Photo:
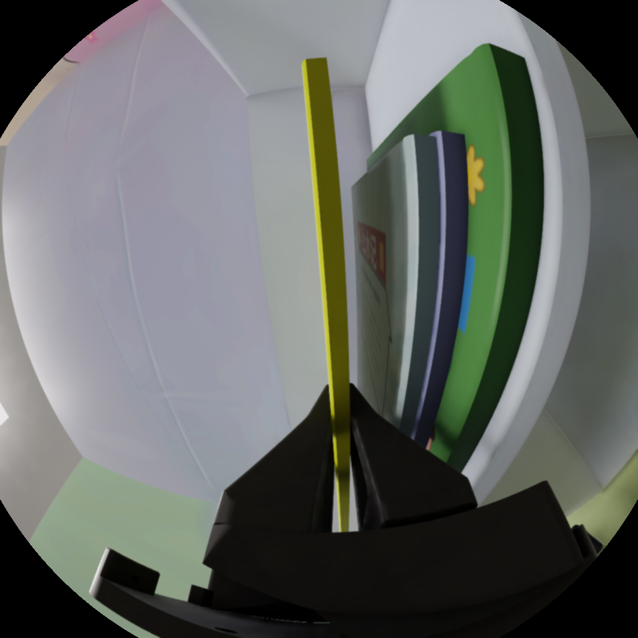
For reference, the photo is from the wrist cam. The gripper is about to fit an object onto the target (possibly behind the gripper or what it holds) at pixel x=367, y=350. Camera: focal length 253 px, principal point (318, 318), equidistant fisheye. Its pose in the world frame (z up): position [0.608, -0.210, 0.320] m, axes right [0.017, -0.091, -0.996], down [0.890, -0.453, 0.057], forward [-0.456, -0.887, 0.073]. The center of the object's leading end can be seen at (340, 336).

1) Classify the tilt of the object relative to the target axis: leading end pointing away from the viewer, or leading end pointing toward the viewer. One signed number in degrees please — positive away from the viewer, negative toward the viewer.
1

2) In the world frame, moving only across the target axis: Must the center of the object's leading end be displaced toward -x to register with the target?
no

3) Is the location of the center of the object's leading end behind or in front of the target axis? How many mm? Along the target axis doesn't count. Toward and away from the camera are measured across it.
Unclear from this view: probably between 2.0 mm behind and 23.0 mm behind. A closer look or another angle would help.

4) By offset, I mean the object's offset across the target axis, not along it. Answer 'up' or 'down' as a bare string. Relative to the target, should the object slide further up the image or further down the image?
down

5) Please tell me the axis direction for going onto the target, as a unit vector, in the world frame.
[0.00, 0.00, -1.00]

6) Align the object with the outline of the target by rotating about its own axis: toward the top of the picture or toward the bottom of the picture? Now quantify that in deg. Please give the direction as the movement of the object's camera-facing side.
down, 1°

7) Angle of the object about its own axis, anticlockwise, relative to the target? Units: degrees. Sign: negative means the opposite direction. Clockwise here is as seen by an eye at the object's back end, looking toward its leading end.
1

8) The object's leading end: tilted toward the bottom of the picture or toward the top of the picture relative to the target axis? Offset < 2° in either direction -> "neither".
neither

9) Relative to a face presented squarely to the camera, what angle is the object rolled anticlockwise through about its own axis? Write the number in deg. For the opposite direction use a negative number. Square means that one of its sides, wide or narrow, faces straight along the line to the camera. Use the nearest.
-28

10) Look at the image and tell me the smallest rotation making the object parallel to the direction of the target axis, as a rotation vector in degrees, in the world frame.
[1, -1, 0]

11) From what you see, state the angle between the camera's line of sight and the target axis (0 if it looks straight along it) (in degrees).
84°

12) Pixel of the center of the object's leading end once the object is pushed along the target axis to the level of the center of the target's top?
(365, 334)
